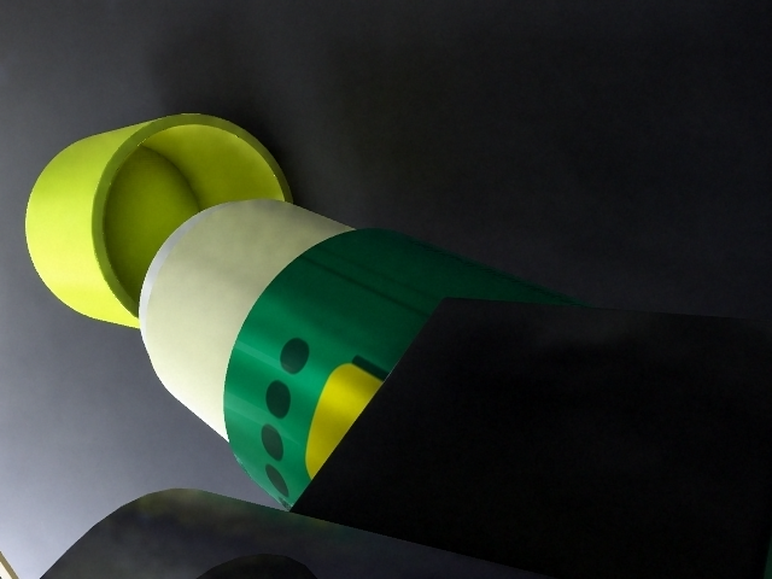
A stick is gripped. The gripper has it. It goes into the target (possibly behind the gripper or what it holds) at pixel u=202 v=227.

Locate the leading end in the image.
[231, 297]

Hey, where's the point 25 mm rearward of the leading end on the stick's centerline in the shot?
[351, 368]

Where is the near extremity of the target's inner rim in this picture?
[102, 219]

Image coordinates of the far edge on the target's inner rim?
[288, 233]

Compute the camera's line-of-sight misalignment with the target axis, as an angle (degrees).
26.7°

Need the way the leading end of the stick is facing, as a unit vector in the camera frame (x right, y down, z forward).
[-0.62, -0.29, 0.73]

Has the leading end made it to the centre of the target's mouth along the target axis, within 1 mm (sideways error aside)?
no

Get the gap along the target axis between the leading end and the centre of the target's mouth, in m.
0.0134 m

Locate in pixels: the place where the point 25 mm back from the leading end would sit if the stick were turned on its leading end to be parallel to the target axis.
[351, 311]

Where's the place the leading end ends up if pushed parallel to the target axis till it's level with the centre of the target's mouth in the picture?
[183, 291]

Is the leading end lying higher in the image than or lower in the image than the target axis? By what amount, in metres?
lower, 0.0089 m

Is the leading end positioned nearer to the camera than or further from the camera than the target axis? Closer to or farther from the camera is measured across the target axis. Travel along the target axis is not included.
nearer

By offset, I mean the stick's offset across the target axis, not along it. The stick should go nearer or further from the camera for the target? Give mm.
Further, 2.3 mm.

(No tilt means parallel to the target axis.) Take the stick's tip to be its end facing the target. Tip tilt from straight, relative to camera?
2.4° toward the camera.

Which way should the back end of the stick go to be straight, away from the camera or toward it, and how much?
Toward the camera, 2.4 degrees.

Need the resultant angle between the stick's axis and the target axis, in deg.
14.0°
